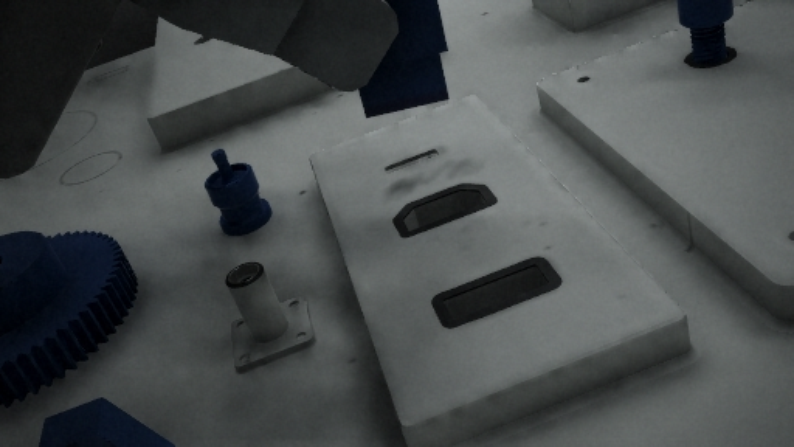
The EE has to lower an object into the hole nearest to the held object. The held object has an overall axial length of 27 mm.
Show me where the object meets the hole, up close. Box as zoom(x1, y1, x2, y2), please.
zoom(300, 0, 550, 250)
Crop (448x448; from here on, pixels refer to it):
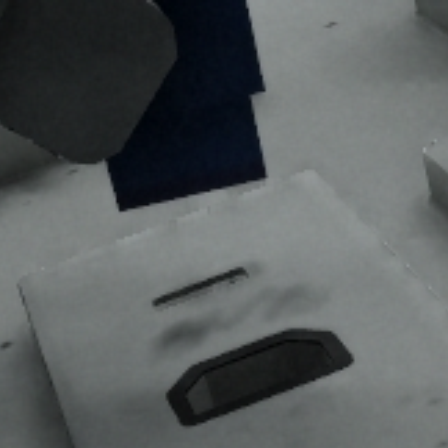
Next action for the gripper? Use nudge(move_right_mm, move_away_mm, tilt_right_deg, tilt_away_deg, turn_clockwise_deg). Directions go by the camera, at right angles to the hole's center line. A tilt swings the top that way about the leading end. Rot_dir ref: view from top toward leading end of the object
nudge(0.6, -1.7, -3, 0, 0)
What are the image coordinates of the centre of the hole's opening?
(254, 371)
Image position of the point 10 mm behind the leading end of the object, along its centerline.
(173, 103)
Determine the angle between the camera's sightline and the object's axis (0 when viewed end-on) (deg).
68°
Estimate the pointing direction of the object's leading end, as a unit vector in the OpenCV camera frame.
[0.22, 0.84, 0.50]
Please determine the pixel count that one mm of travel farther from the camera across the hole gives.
3.9
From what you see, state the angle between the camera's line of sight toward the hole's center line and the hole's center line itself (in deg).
60°
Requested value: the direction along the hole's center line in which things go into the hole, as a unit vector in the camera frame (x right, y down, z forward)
[0.28, 0.82, 0.50]
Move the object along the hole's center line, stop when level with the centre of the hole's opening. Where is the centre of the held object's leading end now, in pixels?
(247, 366)
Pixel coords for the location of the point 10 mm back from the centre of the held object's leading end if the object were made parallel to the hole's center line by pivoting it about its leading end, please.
(168, 105)
